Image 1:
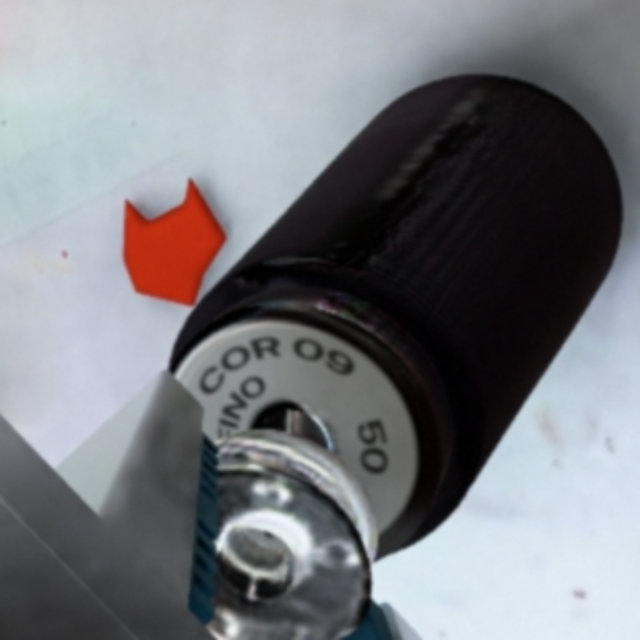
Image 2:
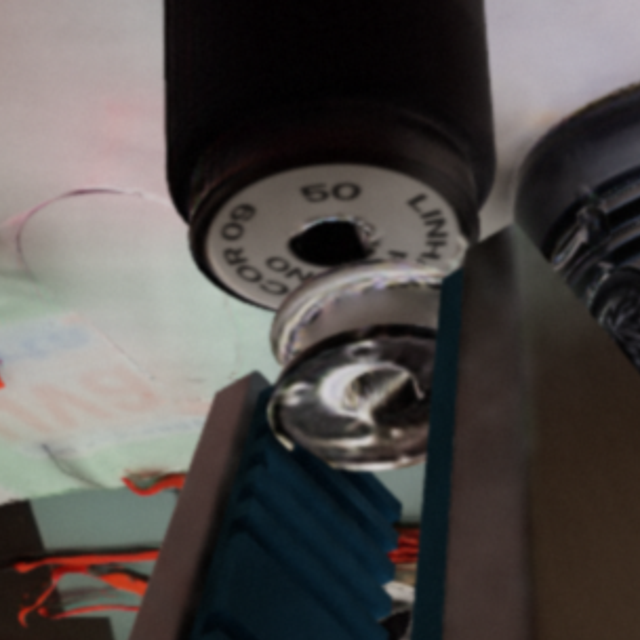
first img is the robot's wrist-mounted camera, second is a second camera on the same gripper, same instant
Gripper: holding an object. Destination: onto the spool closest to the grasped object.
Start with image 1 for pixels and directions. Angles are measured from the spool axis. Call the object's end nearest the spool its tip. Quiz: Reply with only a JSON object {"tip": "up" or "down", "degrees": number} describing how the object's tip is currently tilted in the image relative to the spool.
{"tip": "up", "degrees": 2}
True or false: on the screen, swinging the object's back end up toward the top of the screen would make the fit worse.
False
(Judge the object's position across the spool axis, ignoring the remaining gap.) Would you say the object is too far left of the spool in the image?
No
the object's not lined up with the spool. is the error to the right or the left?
to the right
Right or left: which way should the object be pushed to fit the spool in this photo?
It should be pushed to the left.
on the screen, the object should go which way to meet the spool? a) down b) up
b
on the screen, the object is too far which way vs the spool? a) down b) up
a
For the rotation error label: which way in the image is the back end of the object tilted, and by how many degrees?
Right, 8°
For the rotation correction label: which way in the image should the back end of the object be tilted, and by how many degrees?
Left, 8°
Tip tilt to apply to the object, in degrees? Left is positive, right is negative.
-8°
